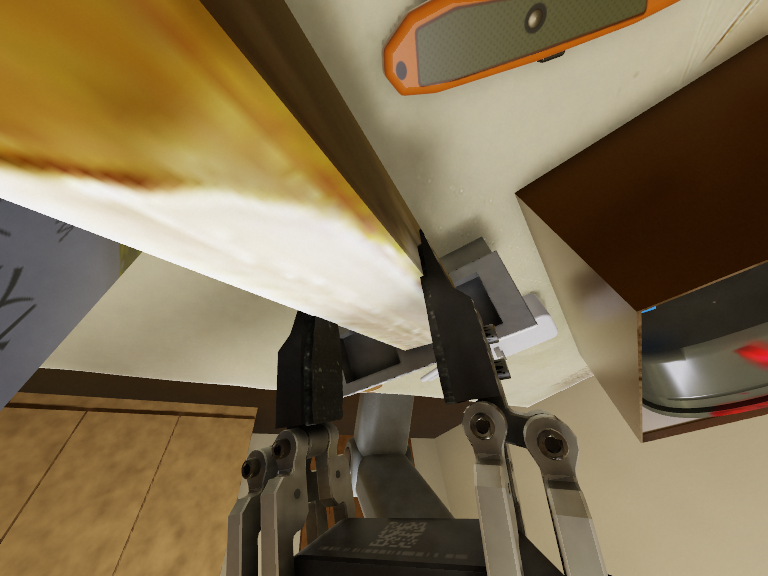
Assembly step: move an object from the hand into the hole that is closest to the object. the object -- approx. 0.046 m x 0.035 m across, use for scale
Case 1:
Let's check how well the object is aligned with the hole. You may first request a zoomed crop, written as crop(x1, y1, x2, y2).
crop(230, 150, 540, 460)
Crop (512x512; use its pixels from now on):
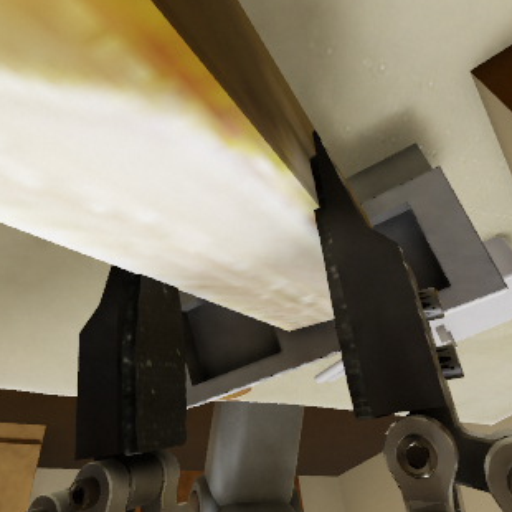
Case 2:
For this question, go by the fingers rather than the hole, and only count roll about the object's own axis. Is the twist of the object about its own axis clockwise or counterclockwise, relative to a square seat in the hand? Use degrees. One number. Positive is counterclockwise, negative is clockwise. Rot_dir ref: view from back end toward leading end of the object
2
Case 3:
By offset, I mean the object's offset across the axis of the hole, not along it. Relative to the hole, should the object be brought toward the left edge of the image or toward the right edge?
It should be brought toward the right edge.
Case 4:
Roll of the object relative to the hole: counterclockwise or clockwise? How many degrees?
Clockwise, 6°
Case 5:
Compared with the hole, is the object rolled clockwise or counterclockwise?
Clockwise
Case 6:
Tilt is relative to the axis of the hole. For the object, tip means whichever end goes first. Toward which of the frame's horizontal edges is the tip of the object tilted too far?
Toward the bottom edge
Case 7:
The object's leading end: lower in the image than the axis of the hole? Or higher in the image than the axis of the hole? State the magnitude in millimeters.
Lower, 4 mm
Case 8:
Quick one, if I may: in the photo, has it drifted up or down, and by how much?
Down, 4 mm
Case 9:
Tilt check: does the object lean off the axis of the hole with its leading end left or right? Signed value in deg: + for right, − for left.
1
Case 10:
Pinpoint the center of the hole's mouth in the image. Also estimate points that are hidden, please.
(371, 266)
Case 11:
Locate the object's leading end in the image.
(330, 277)
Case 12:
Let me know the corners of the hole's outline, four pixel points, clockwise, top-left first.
(303, 249), (407, 201), (451, 286), (335, 330)
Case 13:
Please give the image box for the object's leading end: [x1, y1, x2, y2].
[273, 223, 396, 331]
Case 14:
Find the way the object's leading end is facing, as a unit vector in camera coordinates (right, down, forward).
[0.44, 0.34, 0.83]
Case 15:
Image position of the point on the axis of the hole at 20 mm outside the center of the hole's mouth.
(361, 259)
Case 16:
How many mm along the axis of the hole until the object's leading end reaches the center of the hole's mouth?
Can't tell exactly when looking along the axis: about 0 to 11 mm. A look from the side would help.
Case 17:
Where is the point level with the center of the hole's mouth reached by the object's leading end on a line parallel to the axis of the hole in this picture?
(332, 277)
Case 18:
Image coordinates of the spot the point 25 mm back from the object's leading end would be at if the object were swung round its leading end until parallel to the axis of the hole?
(312, 269)
